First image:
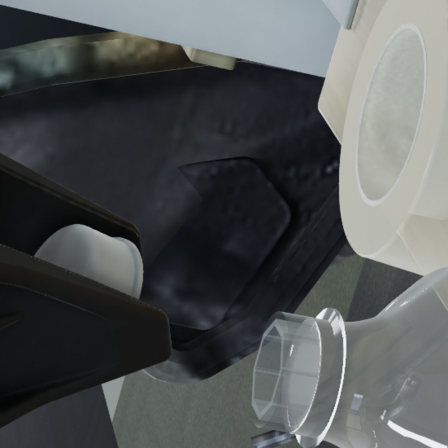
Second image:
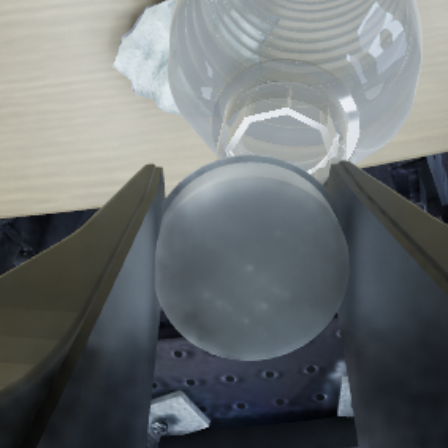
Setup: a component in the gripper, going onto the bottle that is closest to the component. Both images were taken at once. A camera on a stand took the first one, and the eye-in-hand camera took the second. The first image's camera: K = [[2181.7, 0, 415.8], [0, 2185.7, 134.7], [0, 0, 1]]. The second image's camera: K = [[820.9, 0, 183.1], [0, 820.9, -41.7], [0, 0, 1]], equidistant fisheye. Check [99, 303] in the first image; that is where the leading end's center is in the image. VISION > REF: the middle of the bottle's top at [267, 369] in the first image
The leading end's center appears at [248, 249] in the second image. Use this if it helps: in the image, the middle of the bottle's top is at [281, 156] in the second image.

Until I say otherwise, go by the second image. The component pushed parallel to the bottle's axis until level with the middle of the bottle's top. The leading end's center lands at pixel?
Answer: [270, 121]
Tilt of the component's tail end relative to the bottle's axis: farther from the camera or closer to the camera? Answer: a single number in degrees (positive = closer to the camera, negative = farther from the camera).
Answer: +23
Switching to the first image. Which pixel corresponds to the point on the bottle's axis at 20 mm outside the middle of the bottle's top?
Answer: [178, 353]
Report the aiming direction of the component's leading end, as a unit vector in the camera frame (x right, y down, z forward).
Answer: [0.70, 0.41, 0.59]
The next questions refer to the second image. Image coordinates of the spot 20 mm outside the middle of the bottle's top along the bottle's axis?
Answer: [272, 216]
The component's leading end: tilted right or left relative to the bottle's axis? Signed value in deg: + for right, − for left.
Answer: -6
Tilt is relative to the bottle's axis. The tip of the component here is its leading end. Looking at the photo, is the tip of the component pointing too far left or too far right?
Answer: It's pointing too far left.
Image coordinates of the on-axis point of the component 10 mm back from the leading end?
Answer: [251, 269]
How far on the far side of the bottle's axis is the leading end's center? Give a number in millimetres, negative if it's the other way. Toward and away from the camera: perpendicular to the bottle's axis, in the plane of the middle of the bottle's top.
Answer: -7.4
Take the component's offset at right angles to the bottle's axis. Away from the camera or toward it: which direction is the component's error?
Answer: Toward the camera.
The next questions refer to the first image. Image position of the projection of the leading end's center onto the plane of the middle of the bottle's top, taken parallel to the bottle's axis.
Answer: [277, 335]
